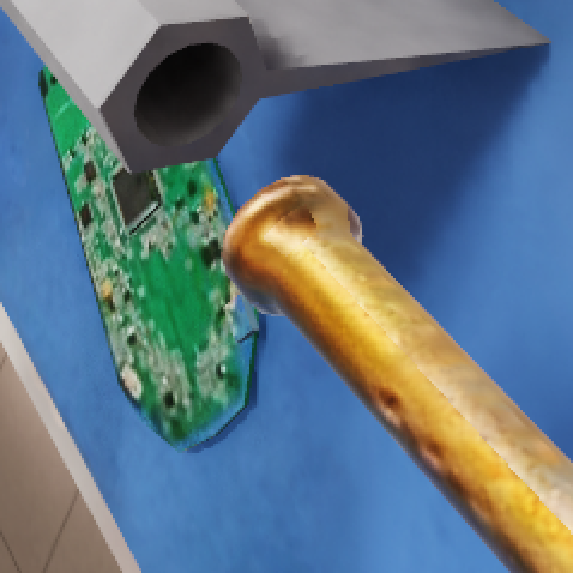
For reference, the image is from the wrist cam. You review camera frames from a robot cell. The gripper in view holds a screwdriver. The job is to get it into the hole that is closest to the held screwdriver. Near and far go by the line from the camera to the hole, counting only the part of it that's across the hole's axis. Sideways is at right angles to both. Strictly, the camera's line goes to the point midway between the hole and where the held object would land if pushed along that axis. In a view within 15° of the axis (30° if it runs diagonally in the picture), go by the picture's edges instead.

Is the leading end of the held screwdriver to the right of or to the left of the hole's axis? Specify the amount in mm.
2.8 mm left
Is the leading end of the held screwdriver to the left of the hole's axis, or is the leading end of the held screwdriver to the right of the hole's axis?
Left
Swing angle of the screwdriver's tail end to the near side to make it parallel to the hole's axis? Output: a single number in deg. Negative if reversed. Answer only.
-6
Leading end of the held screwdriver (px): [274, 226]
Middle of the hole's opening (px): [189, 95]
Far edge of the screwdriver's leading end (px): [304, 258]
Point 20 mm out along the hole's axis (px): [273, 187]
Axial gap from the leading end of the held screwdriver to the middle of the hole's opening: 24.1 mm
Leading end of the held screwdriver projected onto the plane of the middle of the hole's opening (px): [173, 111]
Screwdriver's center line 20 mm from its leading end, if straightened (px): [382, 348]
